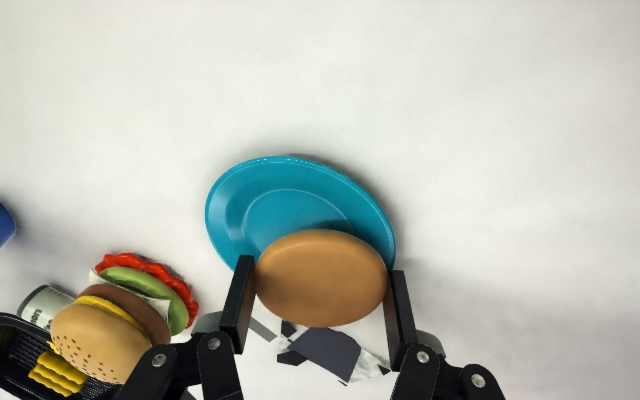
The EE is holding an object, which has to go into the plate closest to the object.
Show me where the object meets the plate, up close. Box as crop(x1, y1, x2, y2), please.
crop(140, 30, 510, 400)
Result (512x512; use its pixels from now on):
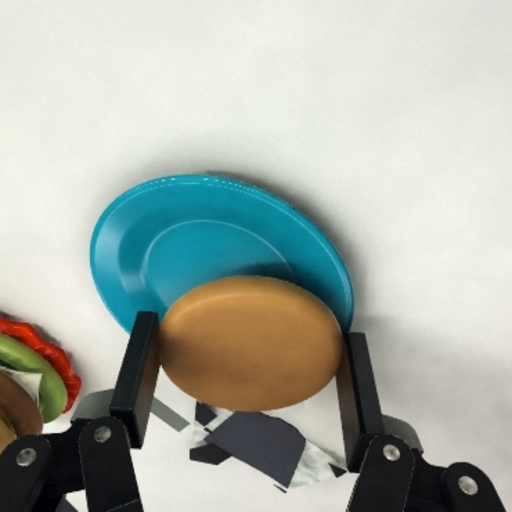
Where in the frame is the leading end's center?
(250, 339)
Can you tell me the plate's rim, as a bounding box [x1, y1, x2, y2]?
[99, 191, 337, 377]
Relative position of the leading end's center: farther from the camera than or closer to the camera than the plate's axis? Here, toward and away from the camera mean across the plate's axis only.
farther
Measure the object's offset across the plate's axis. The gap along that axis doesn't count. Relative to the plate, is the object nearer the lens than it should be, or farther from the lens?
Farther
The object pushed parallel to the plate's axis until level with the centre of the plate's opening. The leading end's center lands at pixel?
(254, 324)
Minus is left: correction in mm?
-17.7 mm
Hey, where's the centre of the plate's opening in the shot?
(213, 297)
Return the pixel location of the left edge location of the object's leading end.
(163, 321)
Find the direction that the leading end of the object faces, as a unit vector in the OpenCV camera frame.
[0.02, -0.59, 0.81]
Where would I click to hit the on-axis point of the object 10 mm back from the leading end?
(249, 361)
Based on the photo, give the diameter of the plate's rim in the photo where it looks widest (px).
247
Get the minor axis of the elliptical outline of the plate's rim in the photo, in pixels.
172
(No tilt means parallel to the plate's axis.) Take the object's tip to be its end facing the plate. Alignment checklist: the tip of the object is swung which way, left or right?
left
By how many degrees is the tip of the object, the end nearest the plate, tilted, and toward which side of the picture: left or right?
11.5° to the left
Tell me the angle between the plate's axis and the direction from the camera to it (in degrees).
46.8
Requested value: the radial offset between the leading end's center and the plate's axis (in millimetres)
19.0
